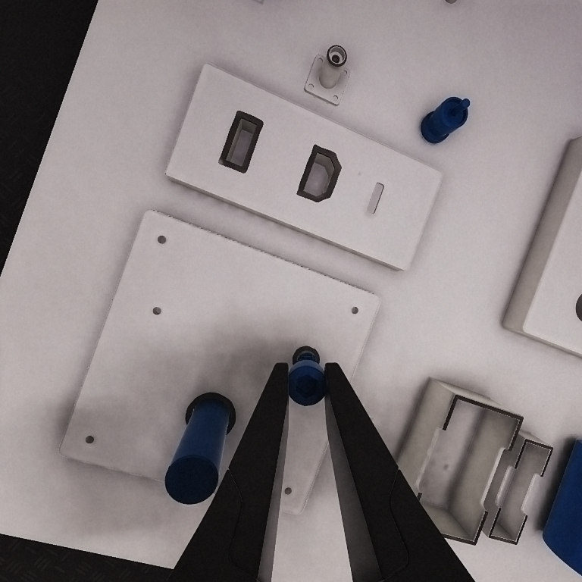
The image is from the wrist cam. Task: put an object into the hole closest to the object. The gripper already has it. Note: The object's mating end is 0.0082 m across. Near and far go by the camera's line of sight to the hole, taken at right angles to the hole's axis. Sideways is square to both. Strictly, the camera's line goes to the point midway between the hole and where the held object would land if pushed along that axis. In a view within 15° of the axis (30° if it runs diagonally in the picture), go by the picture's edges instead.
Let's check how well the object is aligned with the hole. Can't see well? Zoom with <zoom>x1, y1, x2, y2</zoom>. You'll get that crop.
<zoom>250, 300, 350, 400</zoom>
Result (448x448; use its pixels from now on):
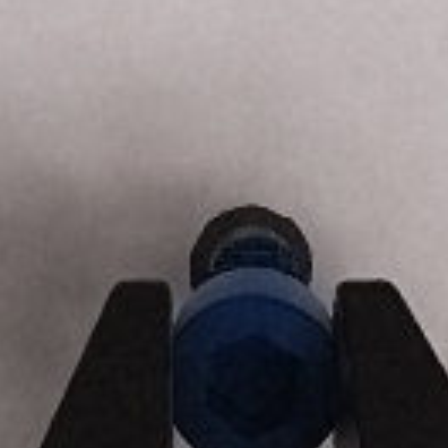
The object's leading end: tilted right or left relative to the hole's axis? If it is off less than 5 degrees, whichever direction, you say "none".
right
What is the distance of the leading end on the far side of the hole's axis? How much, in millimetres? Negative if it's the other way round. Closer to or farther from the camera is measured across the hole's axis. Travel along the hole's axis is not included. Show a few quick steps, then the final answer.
Leading end at (256, 279), hole at (251, 267)
Gap along the axis ≈ 12.9 mm
Pushed straight in, it lands at (232, 240)
Its miss has a component of 32.8 px toward the camera
Scale that way ≈ 9.46 px/mm
Offset = 32.8 / 9.46 = 3.5 mm
=> -3.5
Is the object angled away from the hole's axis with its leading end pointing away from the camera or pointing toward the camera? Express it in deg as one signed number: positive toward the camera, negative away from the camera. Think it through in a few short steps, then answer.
Leading end at (256, 279)
20 mm back along its center line: (254, 349)
If it were straight, that would be at (304, 358)
The difference has a component of 32.7 px toward the camera
At about 12.47 px/mm, that's 32.7 / 12.47 = 2.6 mm
Its tail end leans asin(2.6 / 20) = 7° that way, so its leading end points away from the camera
=> -7
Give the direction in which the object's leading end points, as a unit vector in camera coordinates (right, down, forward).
[0.06, -0.02, 1.00]
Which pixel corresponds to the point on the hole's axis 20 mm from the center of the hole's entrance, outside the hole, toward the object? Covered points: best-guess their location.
(292, 335)
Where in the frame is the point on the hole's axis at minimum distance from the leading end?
(276, 309)
